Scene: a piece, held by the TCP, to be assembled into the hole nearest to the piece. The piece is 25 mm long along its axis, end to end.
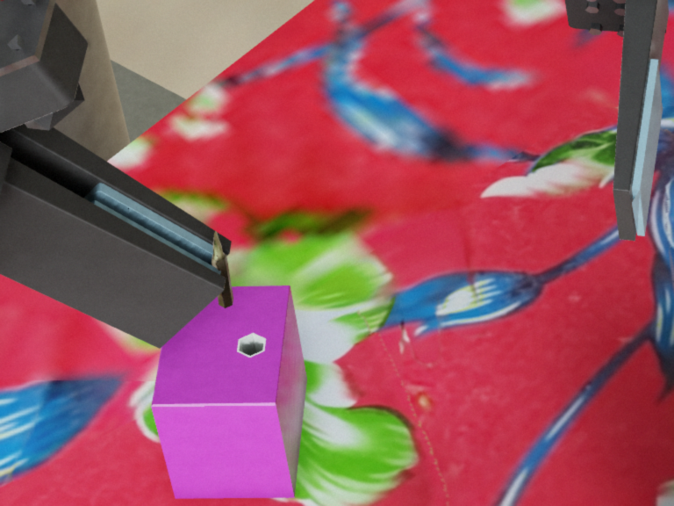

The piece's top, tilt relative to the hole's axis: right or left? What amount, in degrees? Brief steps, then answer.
Bottom at [226, 302]
20 mm back along its center line: [217, 248]
If it were straight, that would be at [215, 249]
The difference has a component of 2.6 px right
At about 3.96 px/mm, that's 2.6 / 3.96 = 0.7 mm
Its top leans asin(0.7 / 20) = 2° that way, so its bottom points left
So: Right, 2°
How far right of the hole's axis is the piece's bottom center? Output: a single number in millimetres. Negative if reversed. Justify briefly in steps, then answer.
Bottom at [226, 302], hole at [251, 345]
Gap along the axis ≈ 17.3 mm
Pushed straight in, it lands at [235, 346]
Its miss has a component of 15.7 px left
Scale that way ≈ 3.79 px/mm
Offset = 15.7 / 3.79 = 4.1 mm
So: -4.1
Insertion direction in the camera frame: [0.11, 0.69, 0.72]
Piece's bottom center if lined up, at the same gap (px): [242, 301]
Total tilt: 2°
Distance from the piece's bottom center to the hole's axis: 4.2 mm
